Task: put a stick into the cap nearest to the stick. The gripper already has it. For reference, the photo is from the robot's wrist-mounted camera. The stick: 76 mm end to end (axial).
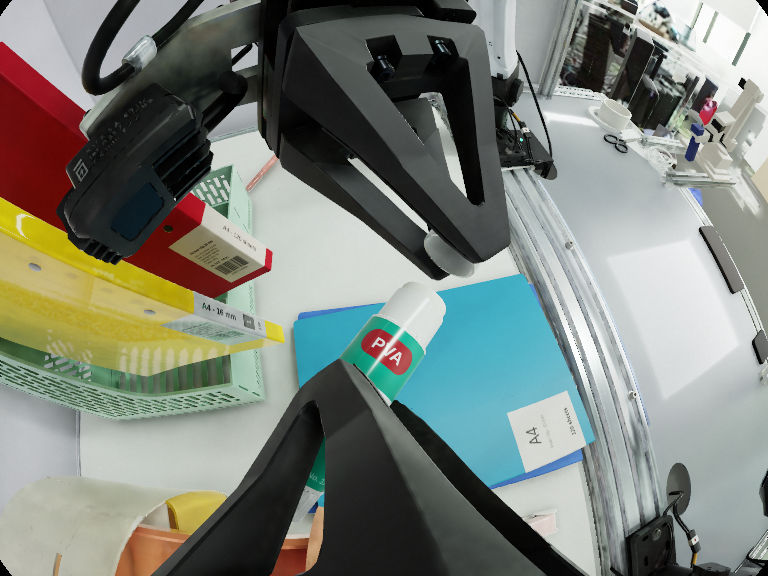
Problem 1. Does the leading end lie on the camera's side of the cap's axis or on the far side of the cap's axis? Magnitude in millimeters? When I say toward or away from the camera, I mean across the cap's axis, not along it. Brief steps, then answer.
Leading end at x=425, y=297, cap at x=448, y=256
Gap along the axis ≈ 14.8 mm
Pushed straight in, it lands at x=450, y=265
Its miss has a component of 5.1 px away from the camera
Scale that way ≈ 1.51 px/mm
Offset = 5.1 / 1.51 = 3.4 mm
Answer: far side, 3.4 mm
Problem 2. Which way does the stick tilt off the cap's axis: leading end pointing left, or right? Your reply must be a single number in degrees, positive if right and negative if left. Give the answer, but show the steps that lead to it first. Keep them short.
Leading end at x=425, y=297
20 mm back along its center line: x=389, y=348
If it were straight, that would be at x=385, y=347
The difference has a component of 2.9 px right
At about 3.42 px/mm, that's 2.9 / 3.42 = 0.8 mm
Its tail end leans asin(0.8 / 20) = 2° that way, so its leading end points left
Answer: -2
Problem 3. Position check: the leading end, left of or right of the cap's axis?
right
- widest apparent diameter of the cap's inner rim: 55 px
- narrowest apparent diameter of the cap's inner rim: 27 px
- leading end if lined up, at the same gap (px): x=422, y=290
